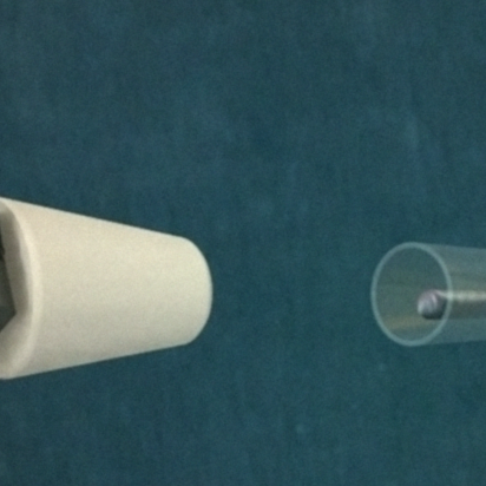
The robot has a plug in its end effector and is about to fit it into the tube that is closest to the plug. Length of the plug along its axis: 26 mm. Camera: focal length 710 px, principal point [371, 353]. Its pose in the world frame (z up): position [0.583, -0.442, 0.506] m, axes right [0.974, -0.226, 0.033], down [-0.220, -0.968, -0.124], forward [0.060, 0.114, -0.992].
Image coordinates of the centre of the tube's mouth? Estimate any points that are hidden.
[408, 294]
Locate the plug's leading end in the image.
[181, 291]
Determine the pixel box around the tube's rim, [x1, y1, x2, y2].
[373, 249, 446, 339]
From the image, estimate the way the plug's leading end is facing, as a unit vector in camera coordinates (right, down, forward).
[0.64, -0.06, 0.77]
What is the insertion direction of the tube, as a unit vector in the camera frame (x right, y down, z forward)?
[0.66, -0.06, 0.75]
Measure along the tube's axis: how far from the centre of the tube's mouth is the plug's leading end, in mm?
55 mm
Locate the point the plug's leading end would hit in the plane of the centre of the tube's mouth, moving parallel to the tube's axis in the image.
[416, 291]
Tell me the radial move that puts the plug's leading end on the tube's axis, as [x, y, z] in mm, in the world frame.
[-1.5, 0.1, -1.4]
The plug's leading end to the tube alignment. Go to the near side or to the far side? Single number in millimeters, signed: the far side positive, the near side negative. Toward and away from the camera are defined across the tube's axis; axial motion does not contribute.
2
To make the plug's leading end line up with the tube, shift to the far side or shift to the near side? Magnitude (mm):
far side, 2 mm
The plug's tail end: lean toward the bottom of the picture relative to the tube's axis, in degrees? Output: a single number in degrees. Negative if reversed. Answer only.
0
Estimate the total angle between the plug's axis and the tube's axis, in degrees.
1°
